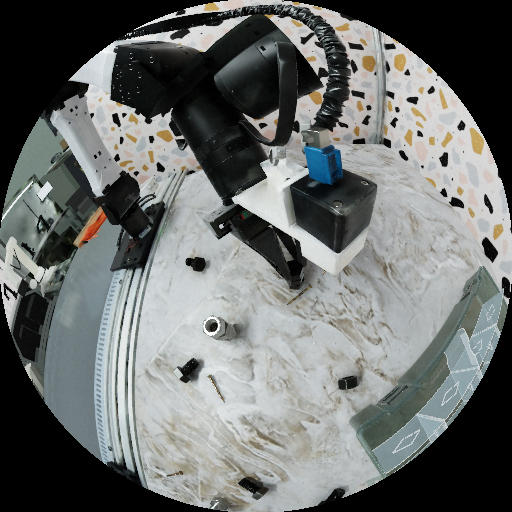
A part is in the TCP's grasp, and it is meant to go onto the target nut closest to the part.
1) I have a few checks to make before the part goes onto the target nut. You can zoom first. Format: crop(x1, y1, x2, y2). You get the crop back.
crop(240, 220, 340, 320)
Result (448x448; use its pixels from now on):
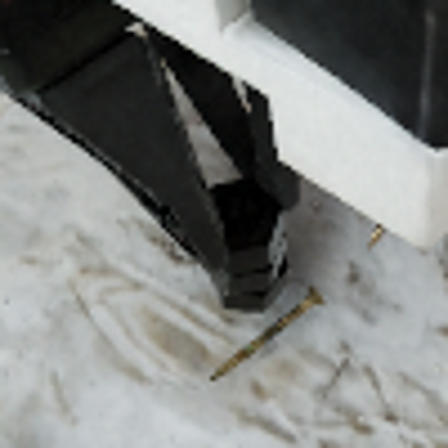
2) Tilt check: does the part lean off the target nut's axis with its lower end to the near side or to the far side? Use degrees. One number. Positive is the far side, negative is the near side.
-1
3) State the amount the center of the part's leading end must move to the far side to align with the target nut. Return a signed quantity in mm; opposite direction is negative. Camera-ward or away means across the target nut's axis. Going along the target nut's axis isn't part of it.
+1
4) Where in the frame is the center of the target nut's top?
(242, 240)
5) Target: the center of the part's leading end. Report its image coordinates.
(240, 237)
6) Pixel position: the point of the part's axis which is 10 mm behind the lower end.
(237, 218)
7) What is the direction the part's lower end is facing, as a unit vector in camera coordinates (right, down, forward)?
[0.25, 0.58, 0.78]
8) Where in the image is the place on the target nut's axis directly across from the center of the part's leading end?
(241, 235)
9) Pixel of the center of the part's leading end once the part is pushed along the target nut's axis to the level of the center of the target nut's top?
(240, 242)
